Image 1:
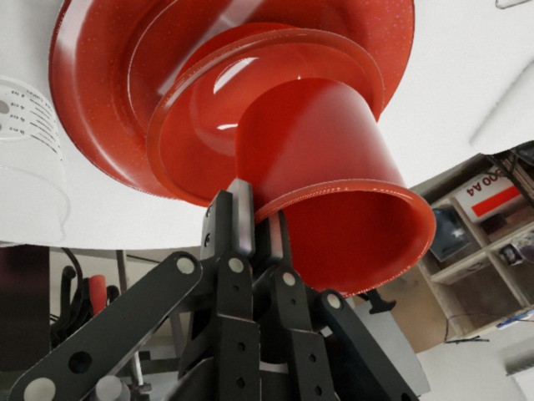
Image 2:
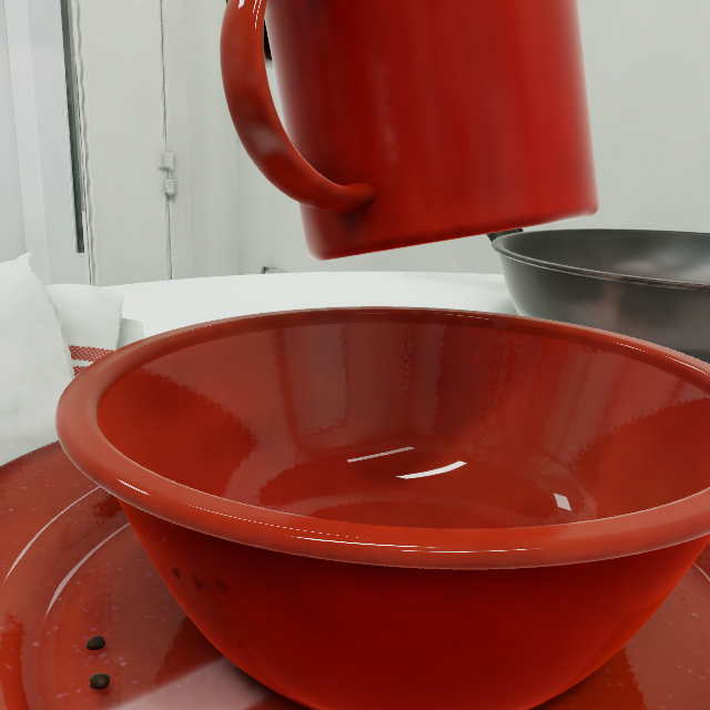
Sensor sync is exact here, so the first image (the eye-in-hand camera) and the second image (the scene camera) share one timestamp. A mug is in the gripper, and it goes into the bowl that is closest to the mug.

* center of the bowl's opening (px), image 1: [269, 141]
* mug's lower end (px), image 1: [303, 136]
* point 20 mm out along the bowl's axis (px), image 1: [278, 163]
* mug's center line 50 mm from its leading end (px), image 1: [319, 201]
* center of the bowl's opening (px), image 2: [412, 379]
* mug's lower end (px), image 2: [451, 239]
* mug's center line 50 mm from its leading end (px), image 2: [424, 54]
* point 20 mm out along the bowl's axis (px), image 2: [416, 299]
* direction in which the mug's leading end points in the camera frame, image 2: [0.16, 0.98, 0.13]
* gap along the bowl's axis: 30.5 mm
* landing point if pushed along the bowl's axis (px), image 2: [444, 345]
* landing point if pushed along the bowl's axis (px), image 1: [286, 101]
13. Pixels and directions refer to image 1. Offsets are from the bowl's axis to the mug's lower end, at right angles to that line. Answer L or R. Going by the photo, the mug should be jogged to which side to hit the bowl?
L
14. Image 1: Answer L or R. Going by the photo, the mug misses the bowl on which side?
R
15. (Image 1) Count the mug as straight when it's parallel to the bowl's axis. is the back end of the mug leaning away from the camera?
no
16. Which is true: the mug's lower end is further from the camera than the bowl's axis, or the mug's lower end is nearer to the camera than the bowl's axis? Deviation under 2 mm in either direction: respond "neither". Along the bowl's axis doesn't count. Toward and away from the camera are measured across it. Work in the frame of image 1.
nearer
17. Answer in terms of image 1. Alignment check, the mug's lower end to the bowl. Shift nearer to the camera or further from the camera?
further
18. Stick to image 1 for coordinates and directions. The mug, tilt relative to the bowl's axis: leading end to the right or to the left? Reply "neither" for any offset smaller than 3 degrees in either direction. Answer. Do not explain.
right
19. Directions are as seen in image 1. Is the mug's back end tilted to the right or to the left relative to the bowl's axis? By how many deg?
left, 8.2 degrees
